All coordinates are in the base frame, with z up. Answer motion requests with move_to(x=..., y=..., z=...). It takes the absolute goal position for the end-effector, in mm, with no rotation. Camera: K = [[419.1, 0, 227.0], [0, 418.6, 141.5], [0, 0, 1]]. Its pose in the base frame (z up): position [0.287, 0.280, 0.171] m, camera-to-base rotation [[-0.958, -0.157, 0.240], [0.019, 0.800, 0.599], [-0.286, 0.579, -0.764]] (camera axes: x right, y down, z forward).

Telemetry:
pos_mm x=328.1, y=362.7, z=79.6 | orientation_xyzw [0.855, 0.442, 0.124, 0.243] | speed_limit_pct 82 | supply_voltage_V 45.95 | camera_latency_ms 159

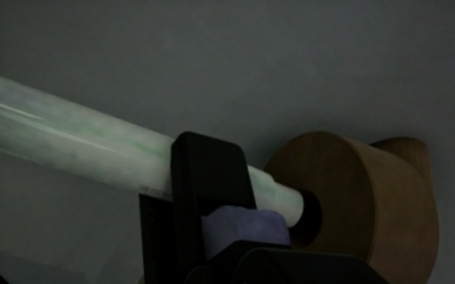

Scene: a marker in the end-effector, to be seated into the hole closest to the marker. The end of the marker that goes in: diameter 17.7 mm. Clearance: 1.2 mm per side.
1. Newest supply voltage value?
45.95 V
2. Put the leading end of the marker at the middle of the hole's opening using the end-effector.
move_to(x=324.9, y=364.3, z=81.5)
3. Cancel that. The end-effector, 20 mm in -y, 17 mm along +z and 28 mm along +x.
move_to(x=356.1, y=342.7, z=96.6)
